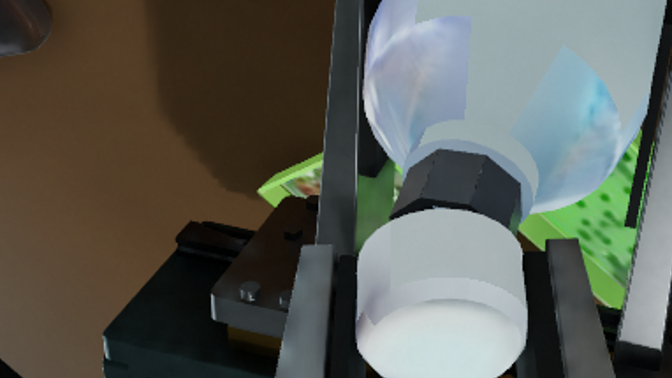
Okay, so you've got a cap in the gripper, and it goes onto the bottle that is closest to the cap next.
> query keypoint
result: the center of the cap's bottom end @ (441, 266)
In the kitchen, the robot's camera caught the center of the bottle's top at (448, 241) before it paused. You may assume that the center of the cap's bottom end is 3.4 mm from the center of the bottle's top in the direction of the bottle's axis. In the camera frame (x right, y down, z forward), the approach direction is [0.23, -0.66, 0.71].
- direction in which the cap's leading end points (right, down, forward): [-0.08, -0.67, 0.74]
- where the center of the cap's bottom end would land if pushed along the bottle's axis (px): (447, 246)
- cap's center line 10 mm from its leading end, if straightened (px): (419, 327)
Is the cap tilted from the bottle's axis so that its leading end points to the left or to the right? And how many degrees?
17° left
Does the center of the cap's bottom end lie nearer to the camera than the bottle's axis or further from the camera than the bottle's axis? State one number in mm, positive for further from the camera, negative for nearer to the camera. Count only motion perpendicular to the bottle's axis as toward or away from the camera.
1.2
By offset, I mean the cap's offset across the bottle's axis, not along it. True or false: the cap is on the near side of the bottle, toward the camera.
False
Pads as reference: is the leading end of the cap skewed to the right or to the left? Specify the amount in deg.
0°
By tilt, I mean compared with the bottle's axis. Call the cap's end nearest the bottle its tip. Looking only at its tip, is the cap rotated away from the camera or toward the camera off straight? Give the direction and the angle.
Away from the camera, 6°
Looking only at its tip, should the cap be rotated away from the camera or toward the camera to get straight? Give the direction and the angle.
Toward the camera, 6°
